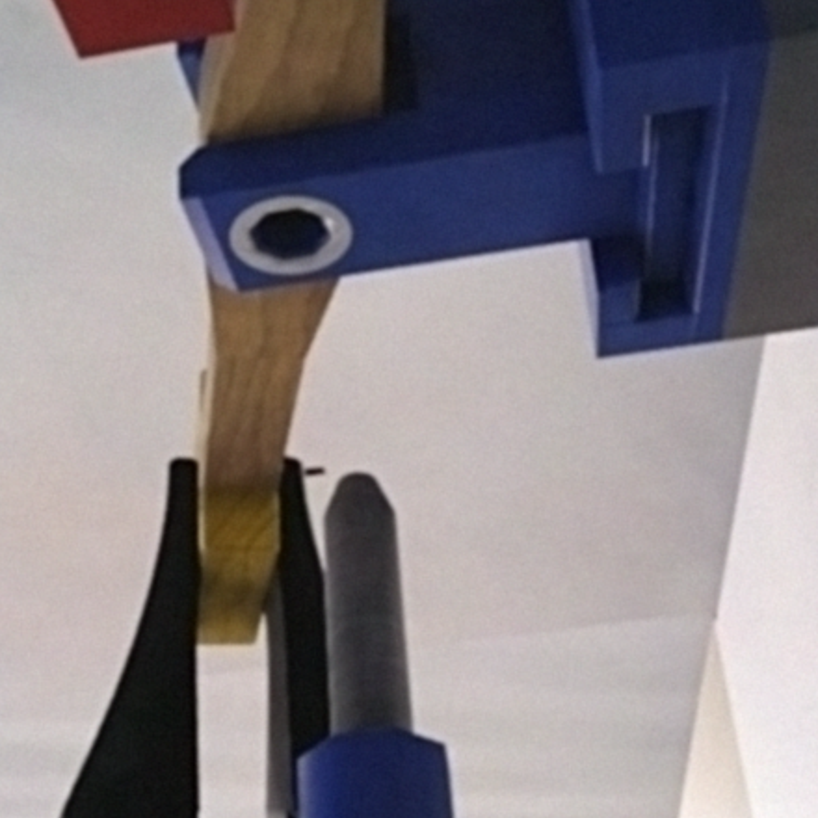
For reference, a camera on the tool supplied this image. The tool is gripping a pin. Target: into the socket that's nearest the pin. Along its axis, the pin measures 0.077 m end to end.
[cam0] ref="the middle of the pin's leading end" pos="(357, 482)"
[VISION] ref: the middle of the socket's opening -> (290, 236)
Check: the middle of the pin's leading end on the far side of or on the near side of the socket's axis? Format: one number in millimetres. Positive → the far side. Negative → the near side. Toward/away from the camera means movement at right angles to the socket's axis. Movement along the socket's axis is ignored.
-3.8
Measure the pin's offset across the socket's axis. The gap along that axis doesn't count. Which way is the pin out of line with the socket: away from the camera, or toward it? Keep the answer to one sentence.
It is out of line toward the camera.
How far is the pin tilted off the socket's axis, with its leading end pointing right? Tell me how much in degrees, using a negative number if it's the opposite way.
1.3
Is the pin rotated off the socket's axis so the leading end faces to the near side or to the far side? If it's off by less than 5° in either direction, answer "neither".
far side
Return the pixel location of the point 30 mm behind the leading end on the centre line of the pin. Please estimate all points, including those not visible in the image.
(372, 723)
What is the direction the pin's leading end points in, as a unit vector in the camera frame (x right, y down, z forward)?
[-0.04, -0.82, 0.57]
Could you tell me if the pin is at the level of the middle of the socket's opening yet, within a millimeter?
no
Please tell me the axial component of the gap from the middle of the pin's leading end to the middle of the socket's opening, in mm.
36.8 mm
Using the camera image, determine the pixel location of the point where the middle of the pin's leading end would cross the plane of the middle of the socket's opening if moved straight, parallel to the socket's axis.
(333, 212)
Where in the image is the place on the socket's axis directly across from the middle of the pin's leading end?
(309, 502)
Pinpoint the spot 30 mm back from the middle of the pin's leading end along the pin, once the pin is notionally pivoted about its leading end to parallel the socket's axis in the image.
(380, 745)
